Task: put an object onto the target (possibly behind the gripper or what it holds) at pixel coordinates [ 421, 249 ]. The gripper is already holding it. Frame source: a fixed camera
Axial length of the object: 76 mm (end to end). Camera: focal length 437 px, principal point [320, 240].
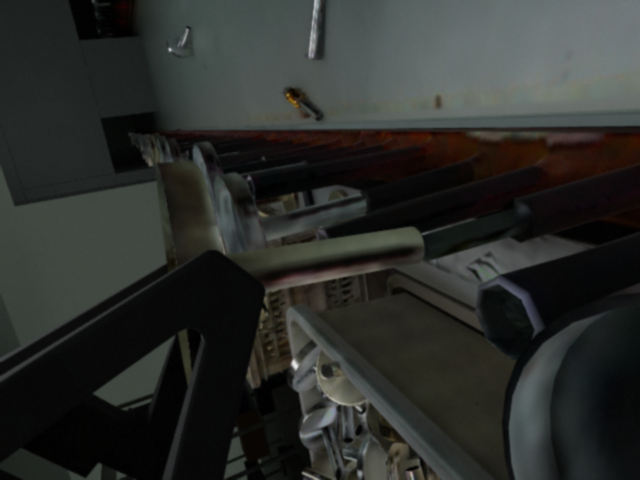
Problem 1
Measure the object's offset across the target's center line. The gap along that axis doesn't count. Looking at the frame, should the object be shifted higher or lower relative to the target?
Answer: Lower

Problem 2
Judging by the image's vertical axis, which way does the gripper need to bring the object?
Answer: Down

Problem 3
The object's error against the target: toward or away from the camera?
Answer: Away

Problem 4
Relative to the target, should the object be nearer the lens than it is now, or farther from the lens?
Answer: Nearer

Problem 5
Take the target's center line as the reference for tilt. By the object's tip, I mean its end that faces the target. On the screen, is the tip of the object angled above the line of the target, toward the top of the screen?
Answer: No

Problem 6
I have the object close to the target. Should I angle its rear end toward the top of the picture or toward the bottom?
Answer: Bottom

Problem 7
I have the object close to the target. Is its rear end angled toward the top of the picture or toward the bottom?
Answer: Top
